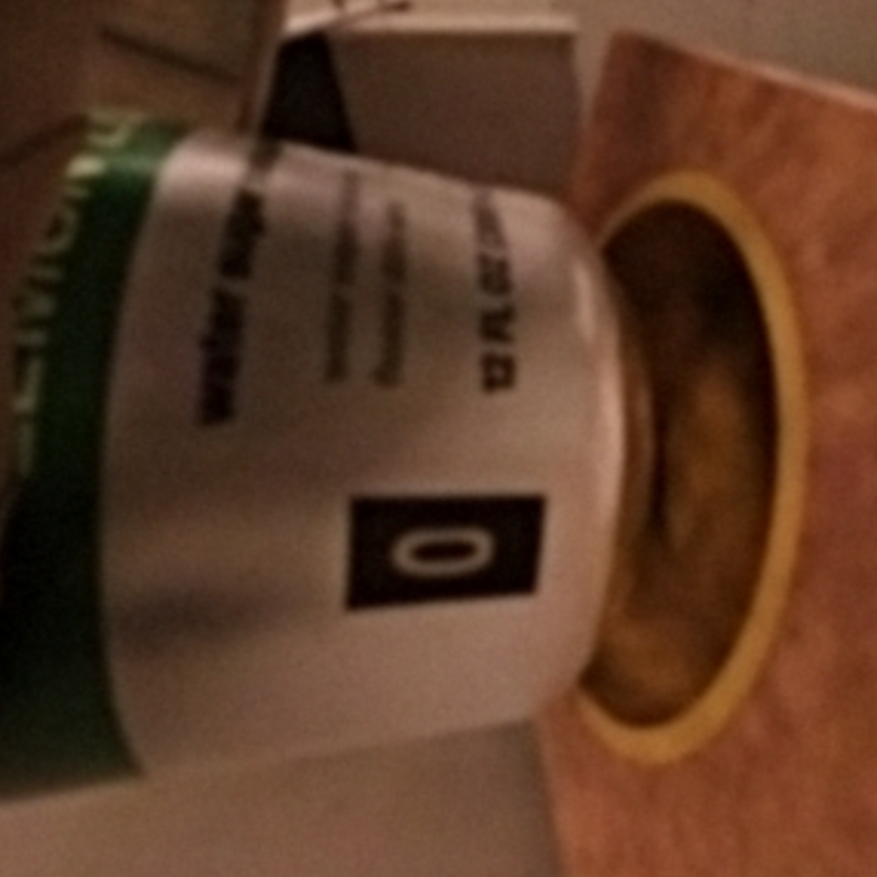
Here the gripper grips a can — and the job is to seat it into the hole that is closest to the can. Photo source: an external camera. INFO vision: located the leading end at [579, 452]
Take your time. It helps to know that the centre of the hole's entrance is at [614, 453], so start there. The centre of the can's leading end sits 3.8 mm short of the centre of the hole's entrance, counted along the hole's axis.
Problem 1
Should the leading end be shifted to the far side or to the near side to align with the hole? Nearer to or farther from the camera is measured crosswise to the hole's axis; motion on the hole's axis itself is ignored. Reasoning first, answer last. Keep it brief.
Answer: Leading end at [579, 452], hole at [614, 453]
Gap along the axis ≈ 3.8 mm
Pushed straight in, it lands at [604, 454]
Its miss has a component of 10.1 px to the far side
Scale that way ≈ 2.89 px/mm
Offset = 10.1 / 2.89 = 3.5 mm
Answer: Near side
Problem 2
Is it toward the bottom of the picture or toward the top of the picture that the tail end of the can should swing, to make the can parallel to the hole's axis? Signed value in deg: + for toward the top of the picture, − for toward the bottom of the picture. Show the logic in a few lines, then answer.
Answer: Leading end at [579, 452]
50 mm back along its center line: [124, 433]
If it were straight, that would be at [123, 422]
The difference has a component of 11.3 px toward the bottom of the picture
At about 9.78 px/mm, that's 11.3 / 9.78 = 1.2 mm
Its tail end leans asin(1.2 / 50) = 1° that way, so its leading end points toward the top of the picture
Answer: 1
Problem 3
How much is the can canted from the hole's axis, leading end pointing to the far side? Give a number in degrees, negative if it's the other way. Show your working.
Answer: If it were straight, the can would be seen about 69° from end-on
It's seen about 70° from end-on
Its tail end leans 70 - 69 = 1° to the far side, so its leading end points to the near side
Answer: -1
